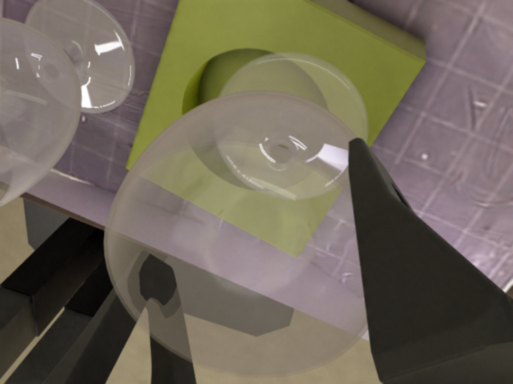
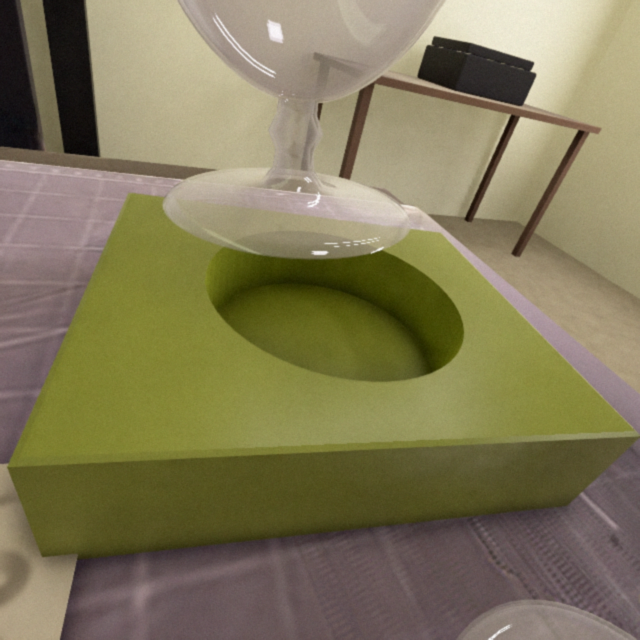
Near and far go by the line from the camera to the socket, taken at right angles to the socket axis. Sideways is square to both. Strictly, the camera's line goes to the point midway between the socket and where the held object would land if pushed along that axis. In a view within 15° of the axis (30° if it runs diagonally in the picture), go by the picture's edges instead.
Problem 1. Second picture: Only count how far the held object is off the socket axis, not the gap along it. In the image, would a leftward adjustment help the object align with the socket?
No

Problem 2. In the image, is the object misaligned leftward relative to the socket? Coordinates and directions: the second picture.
Yes

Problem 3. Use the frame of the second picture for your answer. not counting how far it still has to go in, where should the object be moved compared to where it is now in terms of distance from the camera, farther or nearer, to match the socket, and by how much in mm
nearer, 10.8 mm

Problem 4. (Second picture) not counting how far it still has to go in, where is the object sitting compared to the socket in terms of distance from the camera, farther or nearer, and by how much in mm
farther, 10.8 mm

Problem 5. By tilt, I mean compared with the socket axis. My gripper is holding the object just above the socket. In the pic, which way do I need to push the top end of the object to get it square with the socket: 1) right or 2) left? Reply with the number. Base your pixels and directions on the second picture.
1

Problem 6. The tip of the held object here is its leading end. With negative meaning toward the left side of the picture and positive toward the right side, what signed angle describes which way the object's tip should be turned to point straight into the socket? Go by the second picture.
-7°
